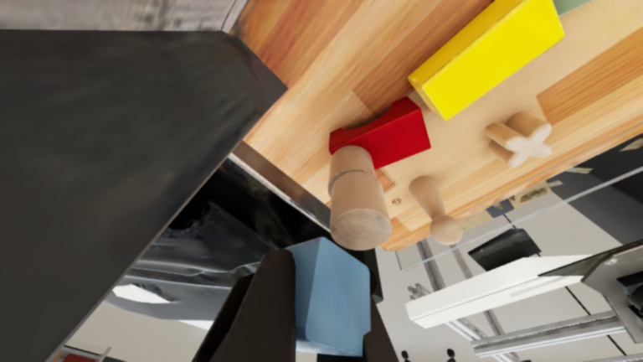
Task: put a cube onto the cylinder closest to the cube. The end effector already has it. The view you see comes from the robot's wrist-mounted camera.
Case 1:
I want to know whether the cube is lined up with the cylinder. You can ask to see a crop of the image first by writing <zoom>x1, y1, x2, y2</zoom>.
<zoom>220, 142, 440, 362</zoom>
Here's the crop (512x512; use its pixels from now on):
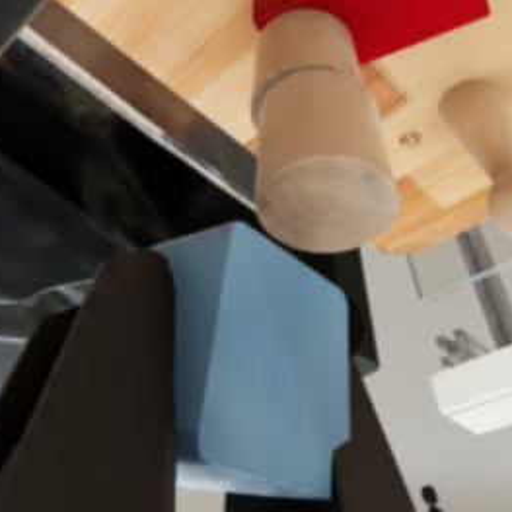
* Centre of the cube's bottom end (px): (228, 273)
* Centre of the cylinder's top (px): (326, 211)
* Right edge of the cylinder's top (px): (399, 211)
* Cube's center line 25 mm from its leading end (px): (202, 446)
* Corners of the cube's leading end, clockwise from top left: (112, 253), (233, 214), (347, 293), (225, 313)
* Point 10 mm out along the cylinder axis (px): (331, 253)
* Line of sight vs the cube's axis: 68°
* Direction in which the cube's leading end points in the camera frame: [0.14, -0.73, 0.67]
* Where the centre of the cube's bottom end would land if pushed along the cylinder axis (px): (234, 204)
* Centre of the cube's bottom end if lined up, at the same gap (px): (334, 281)
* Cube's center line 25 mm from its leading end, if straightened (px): (214, 437)
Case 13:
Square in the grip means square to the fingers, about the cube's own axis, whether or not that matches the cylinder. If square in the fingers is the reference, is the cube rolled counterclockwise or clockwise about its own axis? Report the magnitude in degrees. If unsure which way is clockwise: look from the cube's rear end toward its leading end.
Clockwise, 10°
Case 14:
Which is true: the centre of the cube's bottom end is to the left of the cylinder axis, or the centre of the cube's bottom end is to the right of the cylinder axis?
Left
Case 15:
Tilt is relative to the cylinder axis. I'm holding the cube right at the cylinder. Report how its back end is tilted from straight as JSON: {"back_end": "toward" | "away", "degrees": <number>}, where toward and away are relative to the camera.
{"back_end": "away", "degrees": 11}
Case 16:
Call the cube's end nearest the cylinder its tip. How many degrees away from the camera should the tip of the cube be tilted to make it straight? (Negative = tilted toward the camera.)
11°
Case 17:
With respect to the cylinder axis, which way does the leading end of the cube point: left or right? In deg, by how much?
Right, 5°
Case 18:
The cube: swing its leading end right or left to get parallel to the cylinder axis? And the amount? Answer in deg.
Left, 5°
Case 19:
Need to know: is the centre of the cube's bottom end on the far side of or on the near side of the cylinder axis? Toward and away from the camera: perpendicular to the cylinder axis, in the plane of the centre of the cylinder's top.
Near side
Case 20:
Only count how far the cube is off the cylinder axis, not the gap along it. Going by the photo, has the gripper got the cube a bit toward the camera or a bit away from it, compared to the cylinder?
A bit toward the camera, 1.8 mm.
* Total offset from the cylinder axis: 18.4 mm
